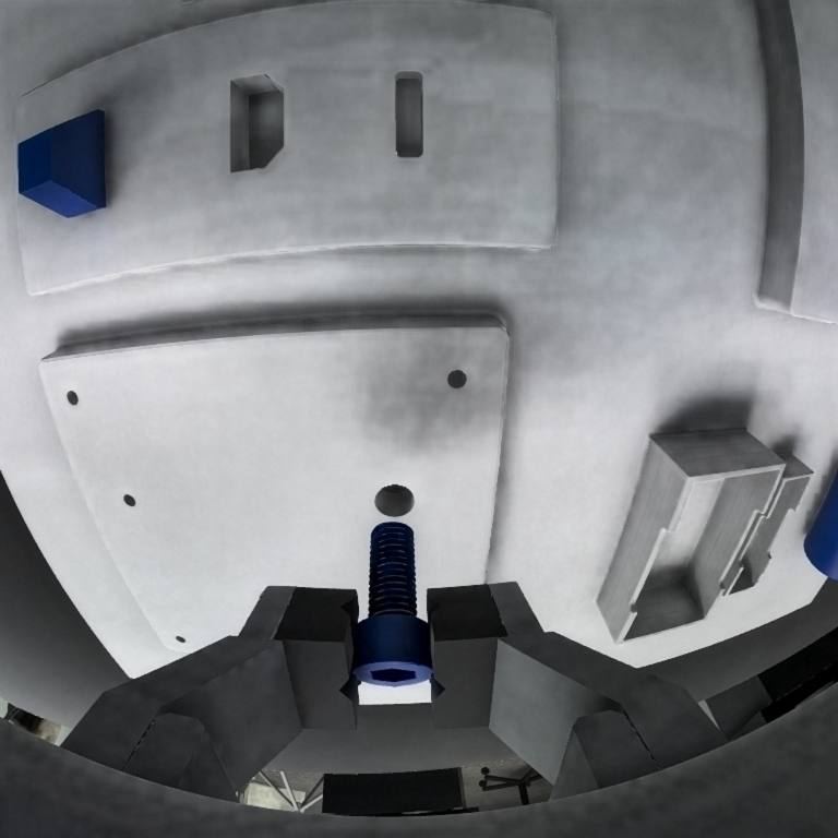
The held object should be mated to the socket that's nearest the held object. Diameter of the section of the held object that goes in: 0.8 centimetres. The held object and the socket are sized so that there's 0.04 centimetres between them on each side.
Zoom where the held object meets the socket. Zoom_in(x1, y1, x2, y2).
zoom_in(220, 330, 580, 690)
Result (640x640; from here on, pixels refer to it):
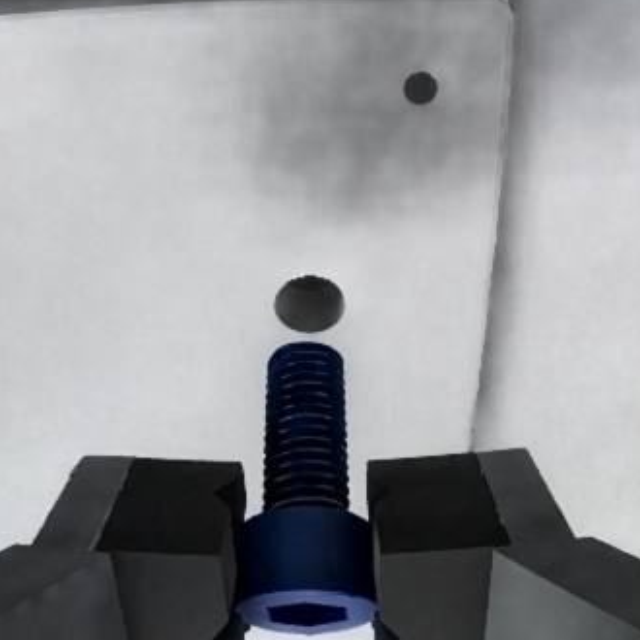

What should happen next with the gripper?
Tilt the held object's tail end 11° towards the camera, pivoting on its leading end. Move the held object 0.7 mm right and 4.8 mm away from the camera. Then slide it straight in.
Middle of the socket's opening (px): x=309, y=305
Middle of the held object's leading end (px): x=305, y=361
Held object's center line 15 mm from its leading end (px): x=306, y=485
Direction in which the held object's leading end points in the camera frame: [-0.04, -0.61, 0.79]
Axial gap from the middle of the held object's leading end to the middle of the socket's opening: 16.3 mm
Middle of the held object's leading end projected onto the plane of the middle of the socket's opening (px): x=304, y=274
